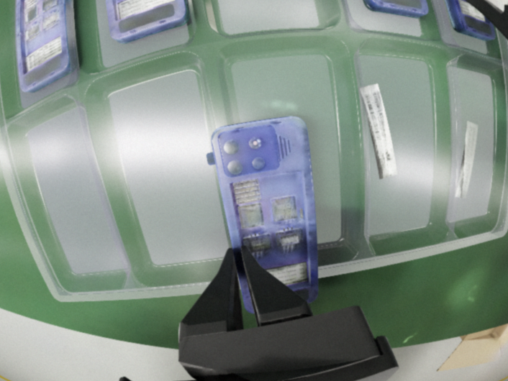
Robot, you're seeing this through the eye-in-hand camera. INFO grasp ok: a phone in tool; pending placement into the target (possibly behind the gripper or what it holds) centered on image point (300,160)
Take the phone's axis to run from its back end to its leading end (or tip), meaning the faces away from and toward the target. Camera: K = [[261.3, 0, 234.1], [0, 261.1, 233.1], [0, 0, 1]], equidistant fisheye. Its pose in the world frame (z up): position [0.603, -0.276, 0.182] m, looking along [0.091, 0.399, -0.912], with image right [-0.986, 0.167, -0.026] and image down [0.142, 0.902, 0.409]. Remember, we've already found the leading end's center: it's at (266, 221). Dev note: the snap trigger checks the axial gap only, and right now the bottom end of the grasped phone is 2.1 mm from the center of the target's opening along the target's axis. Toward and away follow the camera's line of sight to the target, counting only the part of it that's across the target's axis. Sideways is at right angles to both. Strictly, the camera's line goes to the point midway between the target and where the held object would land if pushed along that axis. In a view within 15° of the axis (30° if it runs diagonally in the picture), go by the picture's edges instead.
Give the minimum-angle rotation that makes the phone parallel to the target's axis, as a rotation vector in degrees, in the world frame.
[0, 4, 0]
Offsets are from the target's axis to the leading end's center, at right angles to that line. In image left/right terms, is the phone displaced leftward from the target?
Yes
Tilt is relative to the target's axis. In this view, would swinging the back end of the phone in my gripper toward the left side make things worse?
No
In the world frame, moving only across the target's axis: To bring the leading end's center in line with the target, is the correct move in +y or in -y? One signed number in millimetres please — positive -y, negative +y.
37
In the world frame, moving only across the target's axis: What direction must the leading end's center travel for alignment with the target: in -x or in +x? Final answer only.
-x
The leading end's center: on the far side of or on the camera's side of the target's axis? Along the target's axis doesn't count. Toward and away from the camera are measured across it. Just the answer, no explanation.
far side
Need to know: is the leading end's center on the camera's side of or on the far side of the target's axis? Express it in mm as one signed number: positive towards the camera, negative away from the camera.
-23
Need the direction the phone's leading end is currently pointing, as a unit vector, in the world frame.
[0.06, 0.00, -1.00]
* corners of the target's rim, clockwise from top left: (212, 45), (345, 35), (360, 260), (252, 276)
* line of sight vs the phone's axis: 23°
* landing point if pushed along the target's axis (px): (266, 220)
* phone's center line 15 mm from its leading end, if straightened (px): (269, 230)
